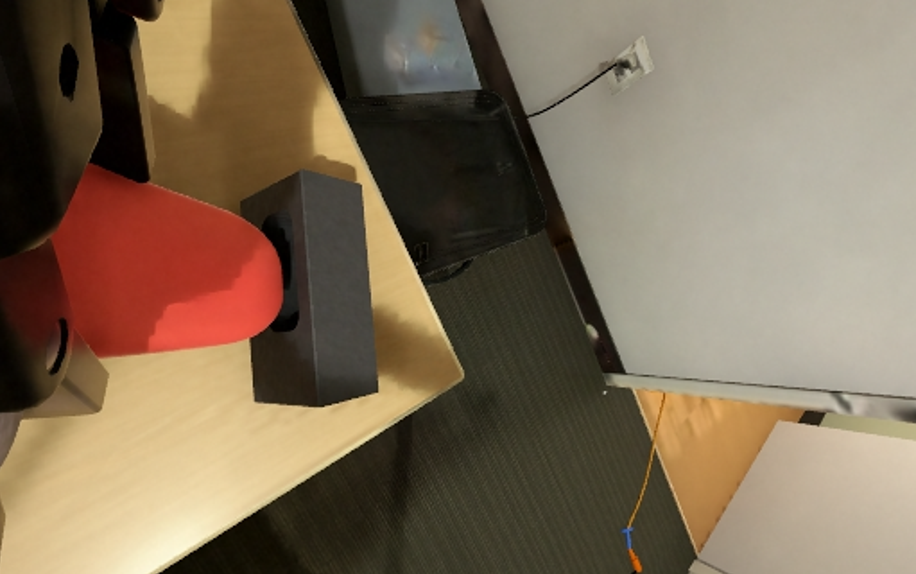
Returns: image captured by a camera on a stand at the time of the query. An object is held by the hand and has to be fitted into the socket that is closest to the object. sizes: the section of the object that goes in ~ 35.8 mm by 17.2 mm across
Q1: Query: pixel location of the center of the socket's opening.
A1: (279, 272)

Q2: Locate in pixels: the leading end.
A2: (265, 284)

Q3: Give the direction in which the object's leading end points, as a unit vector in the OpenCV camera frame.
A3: [0.20, 0.07, 0.98]

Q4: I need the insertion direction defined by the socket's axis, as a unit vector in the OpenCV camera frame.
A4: [0.52, -0.02, 0.86]

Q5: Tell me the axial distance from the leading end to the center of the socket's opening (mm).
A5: 4.6

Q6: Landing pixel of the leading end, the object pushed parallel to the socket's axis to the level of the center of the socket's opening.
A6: (281, 284)

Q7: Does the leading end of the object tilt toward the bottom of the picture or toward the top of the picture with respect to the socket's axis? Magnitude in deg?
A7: 6 deg down

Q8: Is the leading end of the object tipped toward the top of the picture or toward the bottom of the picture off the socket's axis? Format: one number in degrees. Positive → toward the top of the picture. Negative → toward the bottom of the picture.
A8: -6

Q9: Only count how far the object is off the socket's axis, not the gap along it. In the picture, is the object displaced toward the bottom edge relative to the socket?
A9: Yes

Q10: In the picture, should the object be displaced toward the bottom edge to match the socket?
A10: No

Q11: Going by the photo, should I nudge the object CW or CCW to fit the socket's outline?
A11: Nudge it 3° CW.

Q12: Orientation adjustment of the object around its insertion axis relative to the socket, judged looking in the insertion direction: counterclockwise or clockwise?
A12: clockwise

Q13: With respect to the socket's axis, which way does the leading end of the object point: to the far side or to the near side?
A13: Far side

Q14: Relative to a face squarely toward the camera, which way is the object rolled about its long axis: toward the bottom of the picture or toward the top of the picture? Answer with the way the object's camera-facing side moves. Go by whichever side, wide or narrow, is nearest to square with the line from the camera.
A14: Up

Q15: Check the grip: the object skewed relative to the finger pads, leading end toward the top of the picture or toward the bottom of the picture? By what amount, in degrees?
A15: 13 deg up
